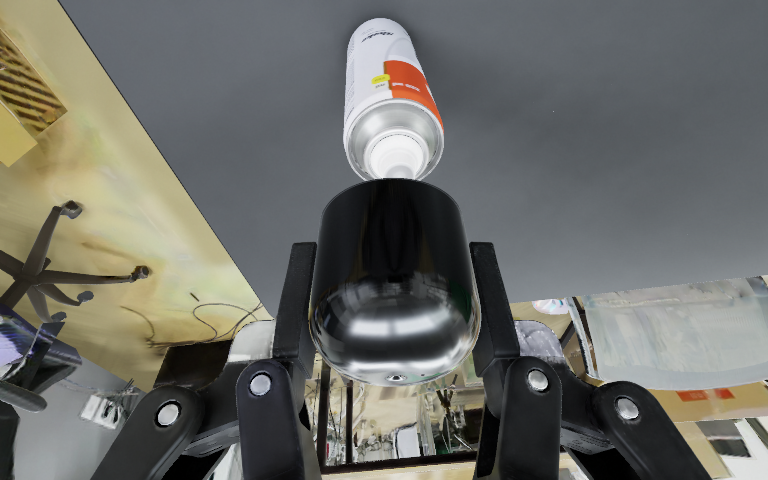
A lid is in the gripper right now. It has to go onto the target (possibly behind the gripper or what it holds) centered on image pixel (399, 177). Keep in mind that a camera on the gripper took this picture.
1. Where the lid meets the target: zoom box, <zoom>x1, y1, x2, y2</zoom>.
<zoom>230, 60, 540, 370</zoom>
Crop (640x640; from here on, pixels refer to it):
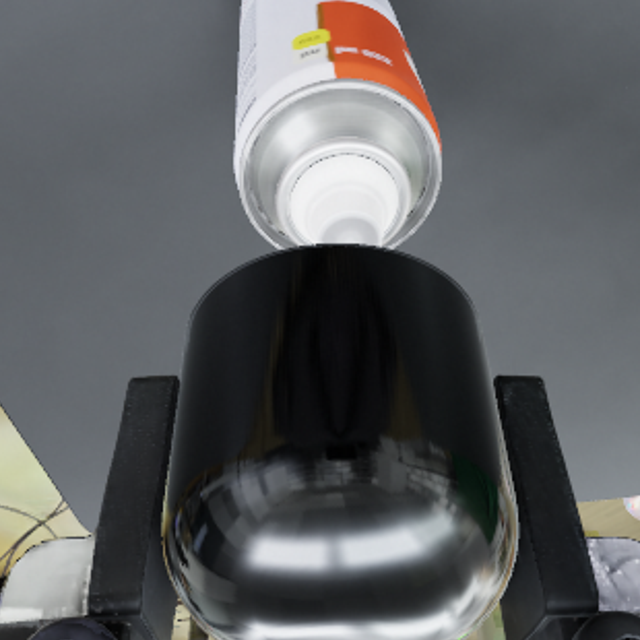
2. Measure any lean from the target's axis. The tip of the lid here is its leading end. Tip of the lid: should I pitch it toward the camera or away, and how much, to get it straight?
Away, 6.2°
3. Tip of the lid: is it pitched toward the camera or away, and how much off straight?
Toward, 6.2°
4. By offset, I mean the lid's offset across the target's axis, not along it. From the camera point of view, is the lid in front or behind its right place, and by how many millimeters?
In front, 4 mm
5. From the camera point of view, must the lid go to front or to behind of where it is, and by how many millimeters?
To behind, 4 mm
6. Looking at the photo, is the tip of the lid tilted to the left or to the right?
To the right.
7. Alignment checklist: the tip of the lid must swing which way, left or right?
left
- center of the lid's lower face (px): (333, 352)
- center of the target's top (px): (349, 241)
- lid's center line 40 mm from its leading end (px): (340, 567)
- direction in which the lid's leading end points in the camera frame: [-0.01, -0.80, 0.60]
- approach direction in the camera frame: [-0.06, -0.72, 0.69]
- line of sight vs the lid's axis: 51.3°
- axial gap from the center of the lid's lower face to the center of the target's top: 38 mm
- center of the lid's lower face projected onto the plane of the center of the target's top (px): (319, 230)
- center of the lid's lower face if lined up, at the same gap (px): (369, 363)
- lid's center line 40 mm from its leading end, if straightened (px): (355, 552)
